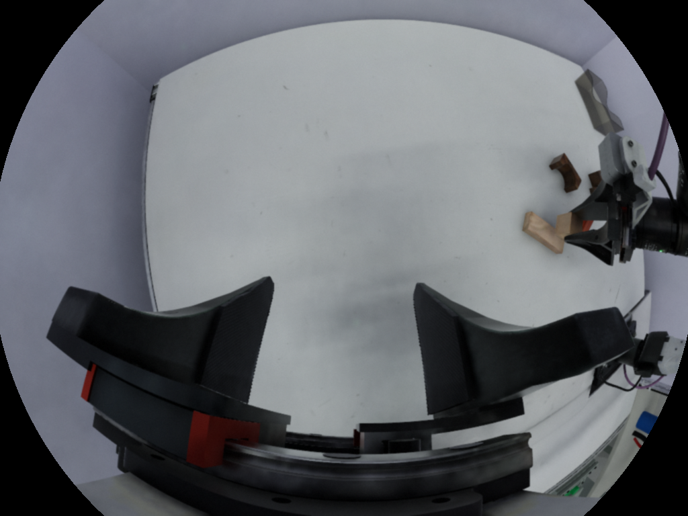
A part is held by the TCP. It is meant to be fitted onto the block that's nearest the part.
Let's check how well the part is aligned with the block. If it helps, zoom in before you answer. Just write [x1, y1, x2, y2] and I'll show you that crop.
[500, 180, 610, 290]
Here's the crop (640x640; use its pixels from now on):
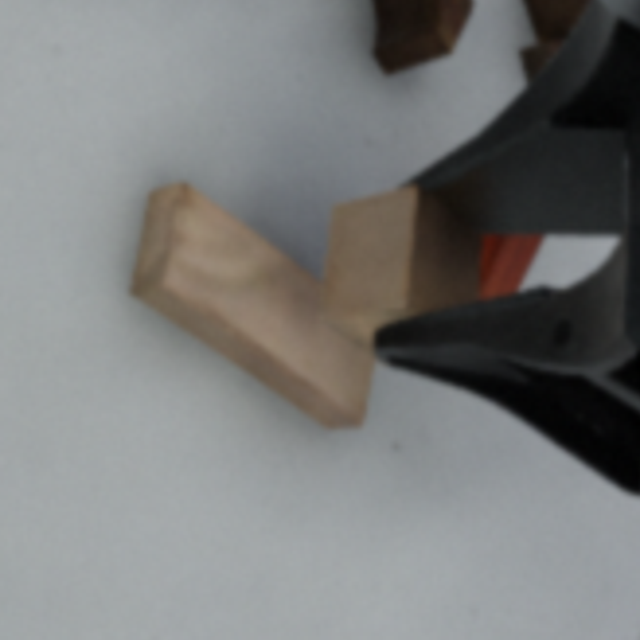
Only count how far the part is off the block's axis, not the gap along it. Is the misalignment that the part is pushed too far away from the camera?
No
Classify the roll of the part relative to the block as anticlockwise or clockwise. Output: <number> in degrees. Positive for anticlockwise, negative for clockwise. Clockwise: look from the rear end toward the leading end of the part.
2
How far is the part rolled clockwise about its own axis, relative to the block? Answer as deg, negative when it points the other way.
-2
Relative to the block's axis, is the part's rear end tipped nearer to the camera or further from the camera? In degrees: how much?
nearer, 1°
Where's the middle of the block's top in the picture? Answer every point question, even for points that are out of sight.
(282, 308)
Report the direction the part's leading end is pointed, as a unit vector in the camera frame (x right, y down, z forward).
[0.01, 0.03, 1.00]
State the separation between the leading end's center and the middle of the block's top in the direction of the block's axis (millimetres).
33.0 mm
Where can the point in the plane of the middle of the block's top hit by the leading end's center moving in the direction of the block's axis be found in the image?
(270, 301)
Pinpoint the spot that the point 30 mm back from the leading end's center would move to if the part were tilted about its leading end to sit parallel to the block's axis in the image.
(447, 270)
